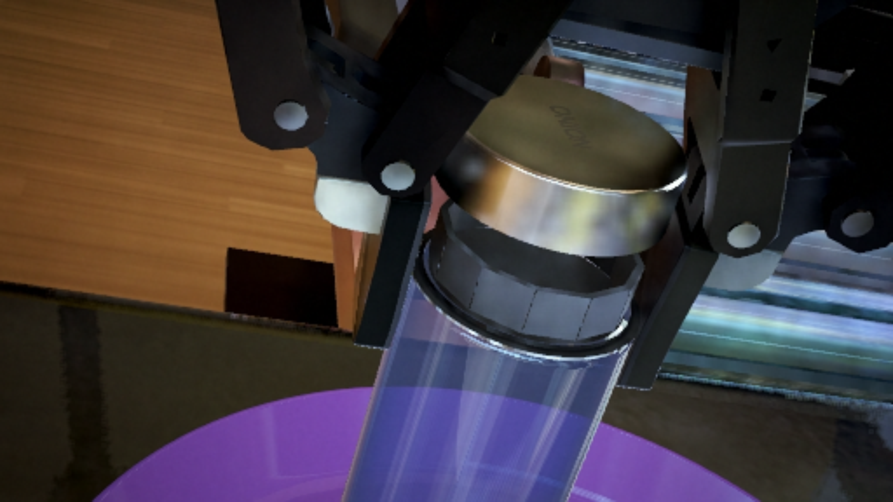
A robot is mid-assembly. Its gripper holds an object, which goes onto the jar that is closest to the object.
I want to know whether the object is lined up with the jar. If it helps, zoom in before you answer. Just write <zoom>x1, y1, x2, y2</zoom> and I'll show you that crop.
<zoom>340, 0, 700, 360</zoom>
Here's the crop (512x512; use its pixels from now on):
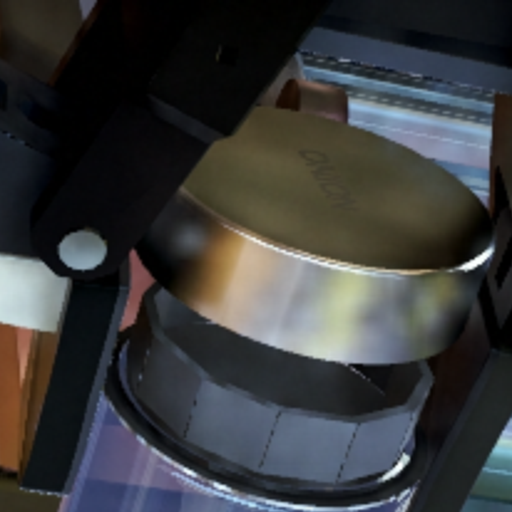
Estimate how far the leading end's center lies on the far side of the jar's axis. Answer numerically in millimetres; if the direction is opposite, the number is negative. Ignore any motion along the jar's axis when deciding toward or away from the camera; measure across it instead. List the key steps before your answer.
Leading end at (299, 270), jar at (288, 335)
Gap along the axis ≈ 6.5 mm
Pushed straight on, it lands at (284, 313)
Its miss has a component of 19.4 px away from the camera
Scale that way ≈ 3.64 px/mm
Offset = 19.4 / 3.64 = 5.3 mm
Answer: +5.3
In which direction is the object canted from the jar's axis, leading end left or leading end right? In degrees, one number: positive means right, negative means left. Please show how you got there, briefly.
Leading end at (299, 270)
10 mm back along its center line: (321, 200)
If it were straight, that would be at (322, 200)
The difference has a component of 1.2 px left
At about 8.18 px/mm, that's 1.2 / 8.18 = 0.1 mm
Its back end leans asin(0.1 / 10) = 1° that way, so its leading end points right
Answer: +1
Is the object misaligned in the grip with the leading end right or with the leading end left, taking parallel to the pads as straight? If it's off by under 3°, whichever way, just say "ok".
ok
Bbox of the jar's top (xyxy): [144, 259, 431, 421]
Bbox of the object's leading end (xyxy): [131, 187, 465, 365]
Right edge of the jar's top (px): (432, 384)
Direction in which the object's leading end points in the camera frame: [-0.24, 0.83, 0.50]
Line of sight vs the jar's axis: 62°
